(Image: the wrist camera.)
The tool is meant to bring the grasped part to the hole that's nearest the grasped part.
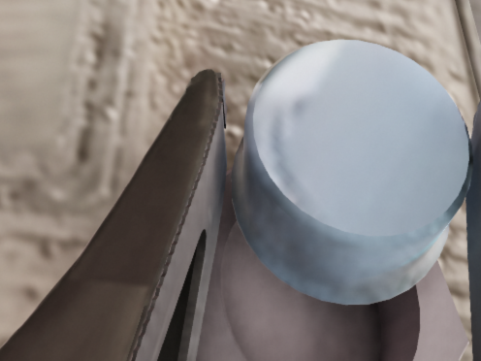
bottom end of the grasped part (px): (341, 191)
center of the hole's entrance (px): (325, 289)
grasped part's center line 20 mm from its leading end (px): (370, 129)
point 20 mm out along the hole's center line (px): (391, 247)
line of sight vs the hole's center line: 32°
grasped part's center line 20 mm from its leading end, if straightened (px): (411, 133)
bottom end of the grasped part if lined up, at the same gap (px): (368, 261)
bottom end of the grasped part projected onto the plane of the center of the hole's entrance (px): (302, 222)

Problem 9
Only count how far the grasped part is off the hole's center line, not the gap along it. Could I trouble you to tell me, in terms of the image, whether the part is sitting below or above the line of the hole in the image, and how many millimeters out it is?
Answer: Above, 10.5 mm

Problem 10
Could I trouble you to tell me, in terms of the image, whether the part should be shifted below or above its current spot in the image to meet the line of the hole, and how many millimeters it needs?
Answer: Below, 10.5 mm

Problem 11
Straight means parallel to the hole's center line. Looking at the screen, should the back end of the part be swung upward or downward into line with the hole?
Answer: downward

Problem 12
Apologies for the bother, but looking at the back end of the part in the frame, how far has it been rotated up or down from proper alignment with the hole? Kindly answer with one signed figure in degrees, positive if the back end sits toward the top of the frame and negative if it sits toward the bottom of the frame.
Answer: +10°

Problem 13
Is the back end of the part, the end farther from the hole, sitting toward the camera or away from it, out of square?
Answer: Toward the camera

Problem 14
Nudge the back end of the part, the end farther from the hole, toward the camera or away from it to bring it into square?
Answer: Away from it
